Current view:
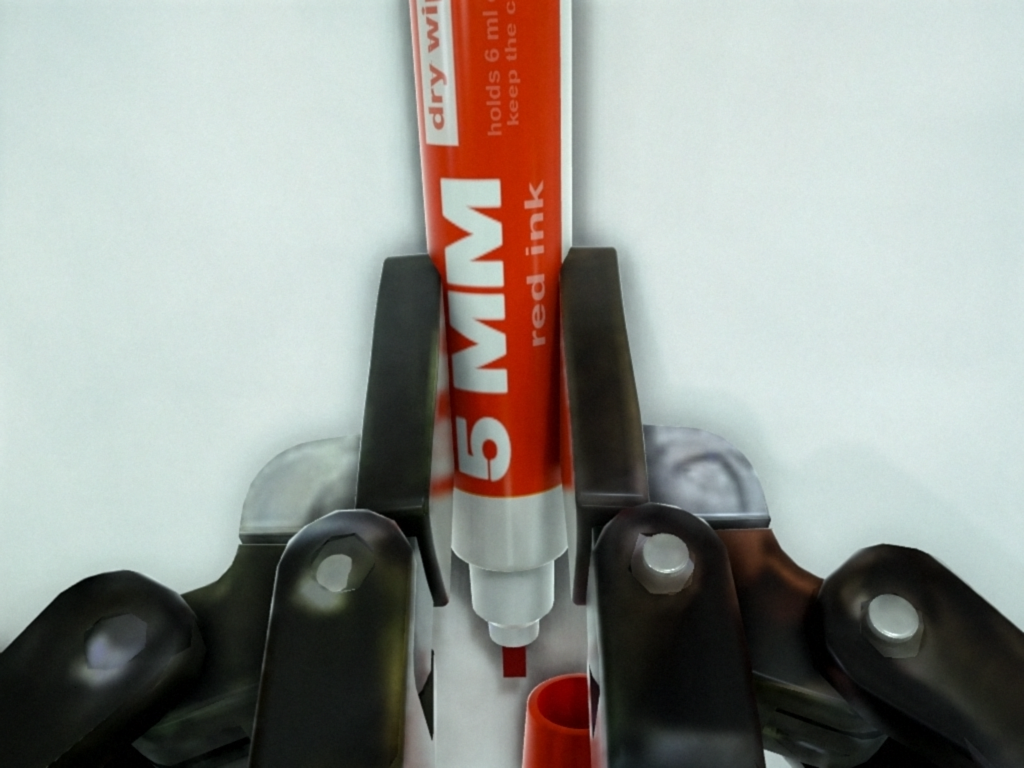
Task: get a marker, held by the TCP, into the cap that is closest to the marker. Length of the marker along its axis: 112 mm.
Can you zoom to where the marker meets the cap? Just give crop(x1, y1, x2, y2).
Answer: crop(320, 418, 670, 768)
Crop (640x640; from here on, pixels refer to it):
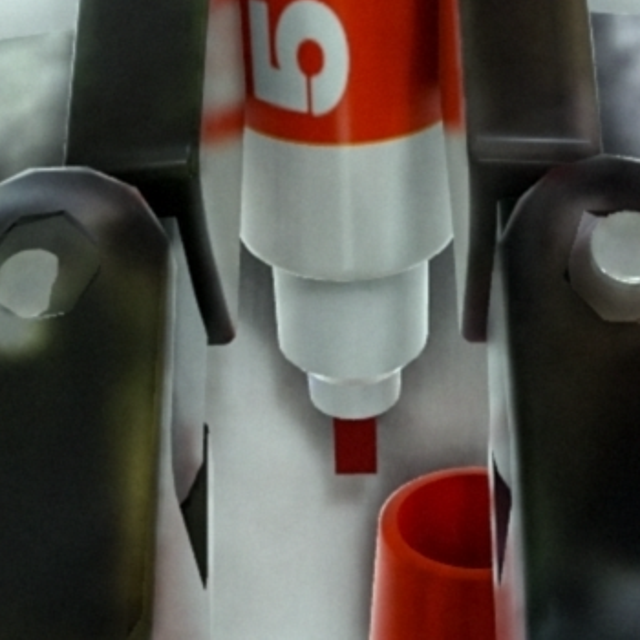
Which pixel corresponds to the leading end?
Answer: (356, 462)
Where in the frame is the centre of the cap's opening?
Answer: (476, 519)
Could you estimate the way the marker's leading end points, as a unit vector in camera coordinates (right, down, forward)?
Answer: [0.03, 0.94, 0.34]
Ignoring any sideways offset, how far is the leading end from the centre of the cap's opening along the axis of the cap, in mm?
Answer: 3 mm
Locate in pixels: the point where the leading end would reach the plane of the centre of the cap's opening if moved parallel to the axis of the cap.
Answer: (358, 498)
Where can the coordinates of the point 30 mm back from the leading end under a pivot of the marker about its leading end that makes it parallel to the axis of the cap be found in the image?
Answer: (344, 96)
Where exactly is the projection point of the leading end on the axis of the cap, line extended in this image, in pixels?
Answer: (475, 482)
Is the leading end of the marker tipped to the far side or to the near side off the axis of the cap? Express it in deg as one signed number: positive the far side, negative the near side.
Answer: 4
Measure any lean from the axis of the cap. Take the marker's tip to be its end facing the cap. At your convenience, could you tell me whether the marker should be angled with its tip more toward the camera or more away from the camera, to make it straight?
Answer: Toward
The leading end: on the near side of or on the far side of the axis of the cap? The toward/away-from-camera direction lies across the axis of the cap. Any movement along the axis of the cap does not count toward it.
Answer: Far side
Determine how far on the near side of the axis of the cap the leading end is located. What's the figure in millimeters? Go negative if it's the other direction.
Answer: -3
